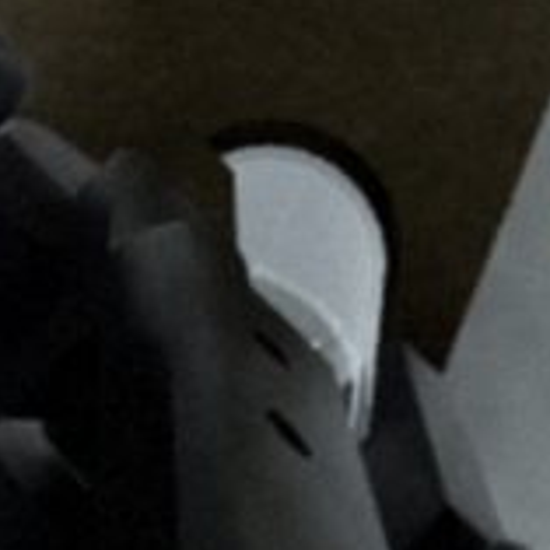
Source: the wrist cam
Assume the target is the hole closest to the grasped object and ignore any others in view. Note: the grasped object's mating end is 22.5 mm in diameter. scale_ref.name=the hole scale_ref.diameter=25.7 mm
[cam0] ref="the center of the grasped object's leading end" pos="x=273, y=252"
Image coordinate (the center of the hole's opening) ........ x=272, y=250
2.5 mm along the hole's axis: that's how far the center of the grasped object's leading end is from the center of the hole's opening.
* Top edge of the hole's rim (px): x=272, y=119
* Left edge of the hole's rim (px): x=143, y=250
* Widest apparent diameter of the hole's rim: 263 px
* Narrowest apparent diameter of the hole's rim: 255 px
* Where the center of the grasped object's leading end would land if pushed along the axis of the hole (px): x=273, y=246
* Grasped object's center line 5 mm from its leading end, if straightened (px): x=273, y=266
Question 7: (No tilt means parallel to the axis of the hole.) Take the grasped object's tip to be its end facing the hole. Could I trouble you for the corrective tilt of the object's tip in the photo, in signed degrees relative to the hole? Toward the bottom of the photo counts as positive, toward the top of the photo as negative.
+7°
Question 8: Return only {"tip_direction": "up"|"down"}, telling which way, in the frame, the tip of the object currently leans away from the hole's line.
{"tip_direction": "up"}
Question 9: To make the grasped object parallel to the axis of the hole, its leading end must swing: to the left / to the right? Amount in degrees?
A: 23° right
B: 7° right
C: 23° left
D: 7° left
D
